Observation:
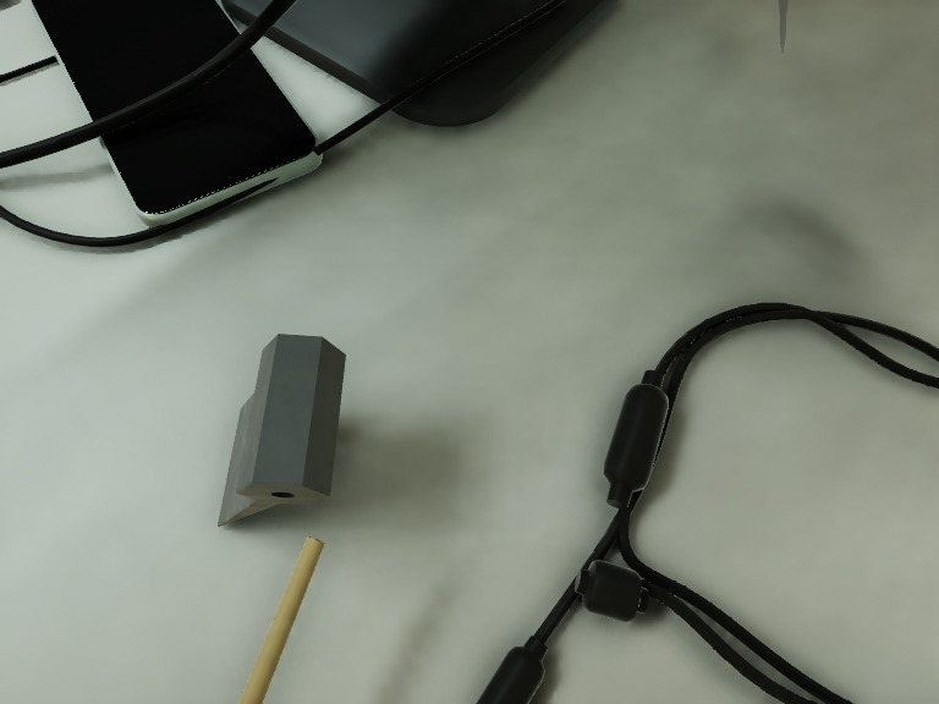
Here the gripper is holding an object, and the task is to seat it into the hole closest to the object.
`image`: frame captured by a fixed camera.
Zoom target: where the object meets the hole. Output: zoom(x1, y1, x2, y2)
zoom(190, 460, 430, 700)
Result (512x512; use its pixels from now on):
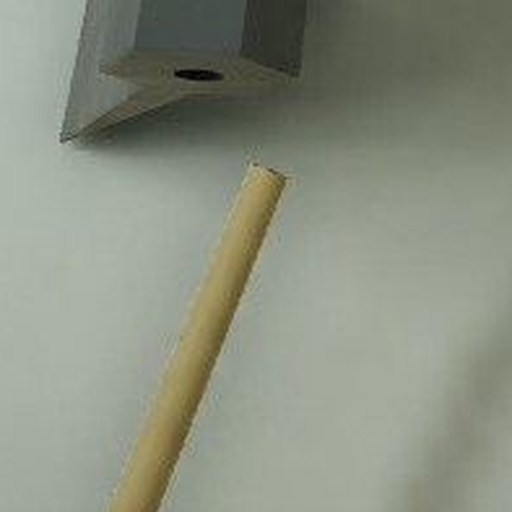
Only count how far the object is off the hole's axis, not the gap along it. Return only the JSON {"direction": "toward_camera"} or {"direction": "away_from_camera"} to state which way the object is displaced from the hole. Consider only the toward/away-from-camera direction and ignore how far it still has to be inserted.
{"direction": "away_from_camera"}
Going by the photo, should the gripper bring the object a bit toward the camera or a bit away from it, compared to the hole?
A bit toward the camera, 2.4 mm.
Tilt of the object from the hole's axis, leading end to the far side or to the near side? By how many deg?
Near side, 12°
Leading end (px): (269, 170)
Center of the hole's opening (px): (199, 75)
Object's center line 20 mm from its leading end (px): (192, 362)
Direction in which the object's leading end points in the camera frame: [0.32, -0.89, 0.33]
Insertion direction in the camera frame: [0.00, -0.89, 0.46]
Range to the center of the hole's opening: 14.5 cm
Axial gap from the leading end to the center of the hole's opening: 9.2 mm
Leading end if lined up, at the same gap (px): (186, 162)
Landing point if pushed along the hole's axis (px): (279, 85)
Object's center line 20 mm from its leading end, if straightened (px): (245, 374)
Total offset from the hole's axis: 9.0 mm
